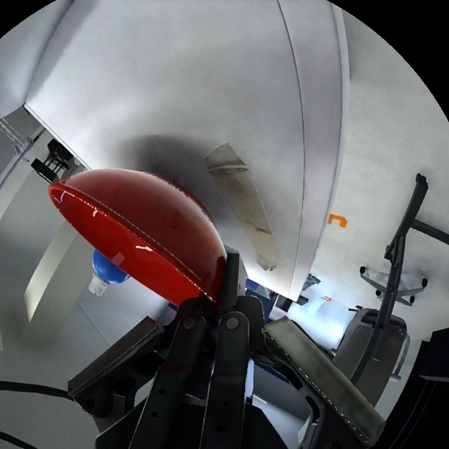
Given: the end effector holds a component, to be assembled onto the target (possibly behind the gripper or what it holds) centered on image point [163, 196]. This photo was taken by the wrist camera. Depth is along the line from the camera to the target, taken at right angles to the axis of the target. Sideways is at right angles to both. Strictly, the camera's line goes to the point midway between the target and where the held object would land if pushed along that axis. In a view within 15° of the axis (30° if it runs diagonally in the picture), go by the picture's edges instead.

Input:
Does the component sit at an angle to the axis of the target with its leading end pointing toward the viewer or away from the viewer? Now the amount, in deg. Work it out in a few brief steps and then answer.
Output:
If it were straight, the component would be seen about 74° from end-on
It's seen about 65° from end-on
Its tail end leans 74 - 65 = 9° toward the viewer, so its leading end points away from the viewer
Final answer: away, 9 deg
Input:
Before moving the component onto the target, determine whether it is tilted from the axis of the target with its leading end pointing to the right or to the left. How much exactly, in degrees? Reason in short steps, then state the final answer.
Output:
Leading end at (169, 214)
50 mm back along its center line: (132, 264)
If it were straight, that would be at (134, 266)
The difference has a component of 3.4 px to the left
At about 1.32 px/mm, that's 3.4 / 1.32 = 2.6 mm
Its tail end leans asin(2.6 / 50) = 3° that way, so its leading end points to the right
Final answer: right, 3 deg
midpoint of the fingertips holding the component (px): (227, 263)
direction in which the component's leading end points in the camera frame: [0.52, -0.79, 0.32]
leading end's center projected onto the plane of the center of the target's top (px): (179, 201)
